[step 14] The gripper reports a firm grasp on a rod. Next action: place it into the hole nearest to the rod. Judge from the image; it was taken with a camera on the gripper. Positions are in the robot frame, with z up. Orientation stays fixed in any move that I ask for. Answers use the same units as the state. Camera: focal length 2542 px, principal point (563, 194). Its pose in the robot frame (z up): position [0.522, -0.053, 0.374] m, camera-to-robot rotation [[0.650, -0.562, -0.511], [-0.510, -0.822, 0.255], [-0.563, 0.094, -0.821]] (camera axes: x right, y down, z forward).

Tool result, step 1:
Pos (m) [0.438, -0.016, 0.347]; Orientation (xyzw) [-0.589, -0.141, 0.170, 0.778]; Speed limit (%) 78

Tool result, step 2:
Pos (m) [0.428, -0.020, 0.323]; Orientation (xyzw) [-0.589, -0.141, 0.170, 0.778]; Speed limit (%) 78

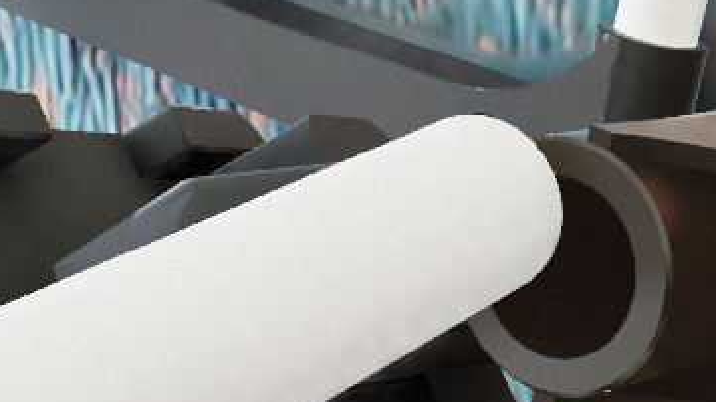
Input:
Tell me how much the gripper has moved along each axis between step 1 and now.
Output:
[-0.010, -0.004, -0.024]

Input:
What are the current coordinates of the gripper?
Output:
[0.428, -0.020, 0.323]

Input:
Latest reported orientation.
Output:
[-0.589, -0.141, 0.170, 0.778]

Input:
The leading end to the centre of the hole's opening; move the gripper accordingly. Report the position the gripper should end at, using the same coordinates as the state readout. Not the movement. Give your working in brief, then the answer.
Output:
Now at [0.428, -0.020, 0.323]
Move by [0.001, -0.007, -0.003]
x: 0.428 + 0.001 = 0.429
y: -0.020 - 0.007 = -0.027
z: 0.323 - 0.003 = 0.320
=> [0.429, -0.027, 0.320]
